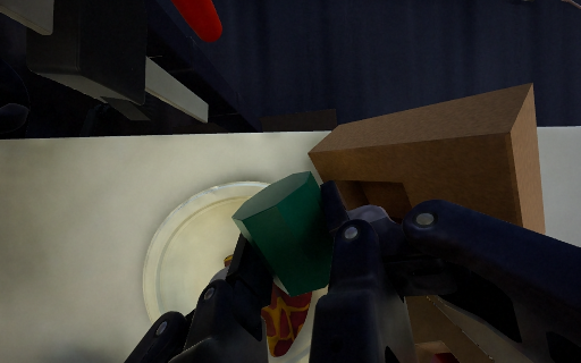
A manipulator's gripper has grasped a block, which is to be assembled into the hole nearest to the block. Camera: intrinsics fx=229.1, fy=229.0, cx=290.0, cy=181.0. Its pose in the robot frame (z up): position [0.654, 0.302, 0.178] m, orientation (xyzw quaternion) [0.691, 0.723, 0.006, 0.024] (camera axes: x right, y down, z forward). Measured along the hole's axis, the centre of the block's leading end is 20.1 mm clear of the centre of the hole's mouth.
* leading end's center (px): (320, 206)
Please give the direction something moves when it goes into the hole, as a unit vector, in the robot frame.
[-0.62, 0.62, -0.48]
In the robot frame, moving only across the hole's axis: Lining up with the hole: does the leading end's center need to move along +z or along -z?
+z
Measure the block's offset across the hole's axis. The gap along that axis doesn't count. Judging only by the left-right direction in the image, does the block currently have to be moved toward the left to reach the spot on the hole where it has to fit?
No
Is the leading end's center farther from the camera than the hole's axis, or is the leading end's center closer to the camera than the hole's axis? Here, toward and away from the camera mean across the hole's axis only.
closer
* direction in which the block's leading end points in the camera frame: [0.73, -0.53, 0.43]
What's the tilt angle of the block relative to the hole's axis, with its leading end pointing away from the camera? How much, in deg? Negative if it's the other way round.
1
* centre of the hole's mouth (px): (377, 212)
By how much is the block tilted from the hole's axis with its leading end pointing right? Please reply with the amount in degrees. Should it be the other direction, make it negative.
6
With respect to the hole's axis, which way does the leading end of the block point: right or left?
right
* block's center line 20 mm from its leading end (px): (290, 230)
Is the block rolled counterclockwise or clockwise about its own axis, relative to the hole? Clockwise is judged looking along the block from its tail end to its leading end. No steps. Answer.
counterclockwise
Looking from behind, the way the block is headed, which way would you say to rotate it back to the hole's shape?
Clockwise.
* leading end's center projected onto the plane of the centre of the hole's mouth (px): (342, 181)
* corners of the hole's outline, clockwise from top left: (333, 179), (402, 182), (427, 249), (360, 232)
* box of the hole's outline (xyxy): [333, 179, 427, 249]
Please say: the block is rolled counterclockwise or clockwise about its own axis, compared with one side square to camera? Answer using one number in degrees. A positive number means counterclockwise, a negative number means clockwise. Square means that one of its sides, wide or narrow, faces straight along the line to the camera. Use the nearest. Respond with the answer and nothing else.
-24
